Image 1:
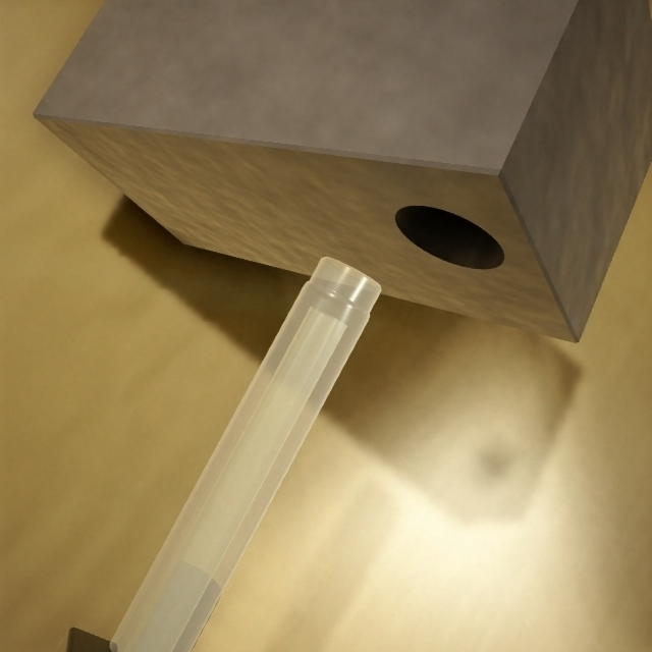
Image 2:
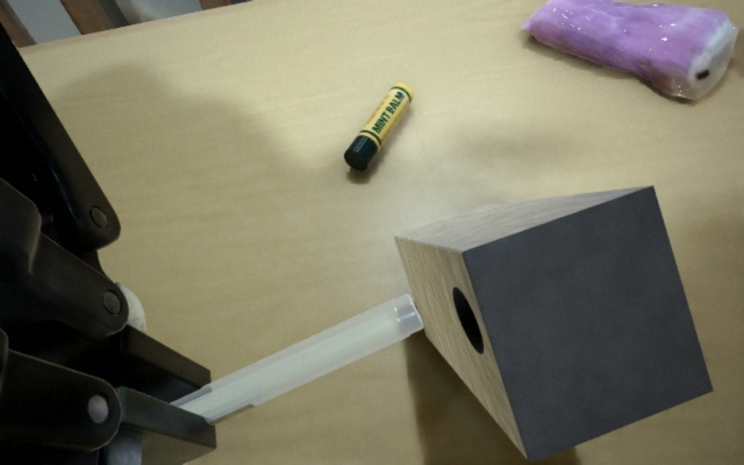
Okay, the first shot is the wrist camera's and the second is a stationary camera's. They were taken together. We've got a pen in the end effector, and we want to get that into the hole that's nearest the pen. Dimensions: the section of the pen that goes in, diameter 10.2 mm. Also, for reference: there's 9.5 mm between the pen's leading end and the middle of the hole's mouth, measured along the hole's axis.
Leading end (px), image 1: [352, 272]
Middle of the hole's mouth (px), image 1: [448, 238]
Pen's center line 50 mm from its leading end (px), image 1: [180, 591]
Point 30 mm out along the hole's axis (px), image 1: [357, 435]
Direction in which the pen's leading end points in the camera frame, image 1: [0.47, -0.88, 0.04]
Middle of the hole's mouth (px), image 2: [467, 319]
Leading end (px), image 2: [416, 310]
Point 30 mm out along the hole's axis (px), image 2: [345, 364]
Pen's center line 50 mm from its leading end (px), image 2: [243, 389]
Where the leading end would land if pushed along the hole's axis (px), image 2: [450, 298]
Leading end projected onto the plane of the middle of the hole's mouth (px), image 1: [380, 214]
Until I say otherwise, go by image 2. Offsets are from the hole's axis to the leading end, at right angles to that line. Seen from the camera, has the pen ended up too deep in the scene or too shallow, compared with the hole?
Too deep
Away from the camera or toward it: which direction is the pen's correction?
Toward the camera.
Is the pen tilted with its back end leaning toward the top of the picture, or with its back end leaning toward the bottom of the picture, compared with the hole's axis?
Down
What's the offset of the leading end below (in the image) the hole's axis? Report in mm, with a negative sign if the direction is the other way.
-6.2
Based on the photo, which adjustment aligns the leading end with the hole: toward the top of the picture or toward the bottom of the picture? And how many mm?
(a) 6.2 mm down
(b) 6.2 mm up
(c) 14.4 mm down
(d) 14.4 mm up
a
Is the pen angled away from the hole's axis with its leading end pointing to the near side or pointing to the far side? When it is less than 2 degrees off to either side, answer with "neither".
Near side
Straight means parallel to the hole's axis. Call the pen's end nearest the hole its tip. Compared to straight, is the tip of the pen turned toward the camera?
Yes
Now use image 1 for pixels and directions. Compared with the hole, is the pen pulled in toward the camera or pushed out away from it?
Pushed out
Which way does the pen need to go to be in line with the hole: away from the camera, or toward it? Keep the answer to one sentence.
It needs to go toward the camera.
